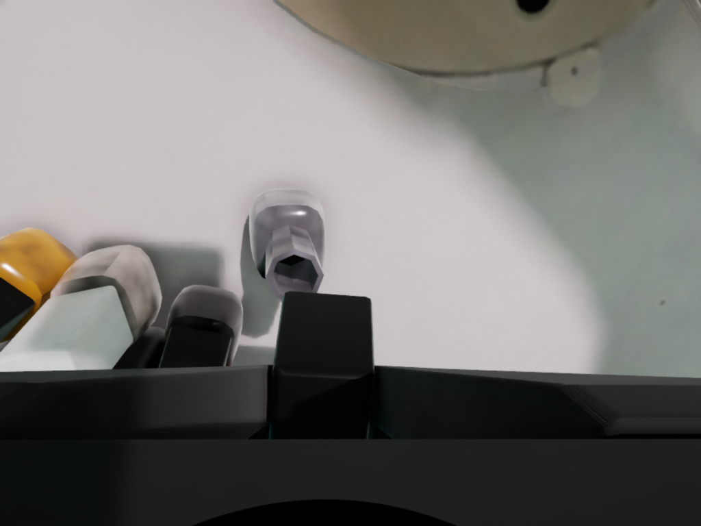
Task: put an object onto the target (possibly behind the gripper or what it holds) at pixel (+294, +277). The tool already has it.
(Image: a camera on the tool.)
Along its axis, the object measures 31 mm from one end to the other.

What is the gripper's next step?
Tilt the object's tail end 7 deg to the right and 3 deg away from the viewer, pivoting on its leading end. Move the object 4.2 mm to the left and 7.3 mm toward the viewer. Then slide it straight on.
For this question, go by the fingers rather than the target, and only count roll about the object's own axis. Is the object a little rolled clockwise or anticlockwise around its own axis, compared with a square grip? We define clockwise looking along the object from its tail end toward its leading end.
clockwise
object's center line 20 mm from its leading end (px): [322, 381]
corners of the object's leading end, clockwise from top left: [283, 290], [372, 297], [364, 376], [278, 371]
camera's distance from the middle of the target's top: 12.7 cm
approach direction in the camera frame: [-0.16, -0.30, 0.94]
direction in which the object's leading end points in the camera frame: [-0.03, -0.28, 0.96]
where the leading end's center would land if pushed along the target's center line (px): [315, 299]
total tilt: 8 deg
